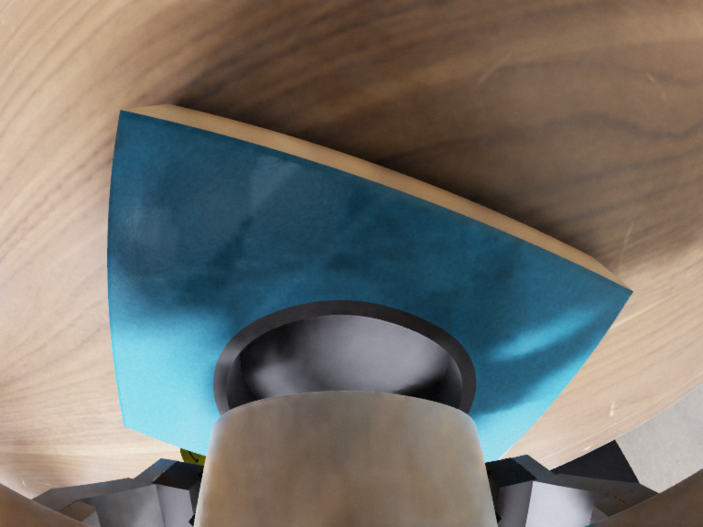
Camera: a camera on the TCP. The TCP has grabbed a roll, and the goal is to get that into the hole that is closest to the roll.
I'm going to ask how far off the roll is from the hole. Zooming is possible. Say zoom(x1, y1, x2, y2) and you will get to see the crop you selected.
zoom(140, 147, 520, 527)
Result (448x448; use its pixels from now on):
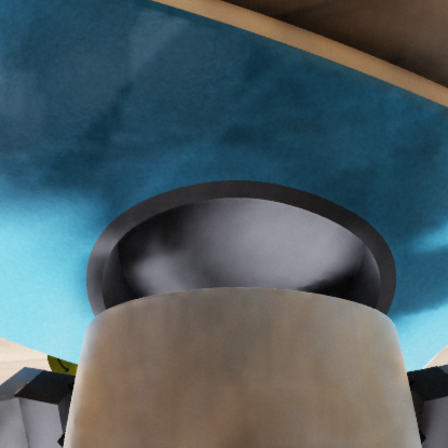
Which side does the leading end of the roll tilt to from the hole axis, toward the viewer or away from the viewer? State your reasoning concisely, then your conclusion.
If it were straight, the roll would be seen about 57° from end-on
It's seen about 69° from end-on
Its tail end leans 69 - 57 = 12° away from the viewer, so its leading end points toward the viewer
Final answer: Toward
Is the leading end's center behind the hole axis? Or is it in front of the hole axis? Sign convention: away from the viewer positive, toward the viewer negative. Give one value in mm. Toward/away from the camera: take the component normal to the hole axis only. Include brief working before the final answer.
Leading end at x=240, y=364, hole at x=240, y=312
Gap along the axis ≈ 16.3 mm
Pushed straight in, it lands at x=240, y=309
Its miss has a component of 2.9 px toward the viewer
Scale that way ≈ 2.57 px/mm
Offset = 2.9 / 2.57 = 1.1 mm
Final answer: -1.1
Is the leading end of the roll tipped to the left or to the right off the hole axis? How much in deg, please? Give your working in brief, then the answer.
Leading end at x=240, y=364
10 mm back along its center line: x=241, y=407
If it were straight, that would be at x=240, y=403
The difference has a component of 0.8 px to the right
At about 4.96 px/mm, that's 0.8 / 4.96 = 0.2 mm
Its tail end leans asin(0.2 / 10) = 1° that way, so its leading end points to the left
Final answer: Left, 1°
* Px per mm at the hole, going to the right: 4.1
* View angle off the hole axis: 50°
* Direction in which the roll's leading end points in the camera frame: [-0.03, -0.61, 0.79]
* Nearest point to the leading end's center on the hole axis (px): x=240, y=367
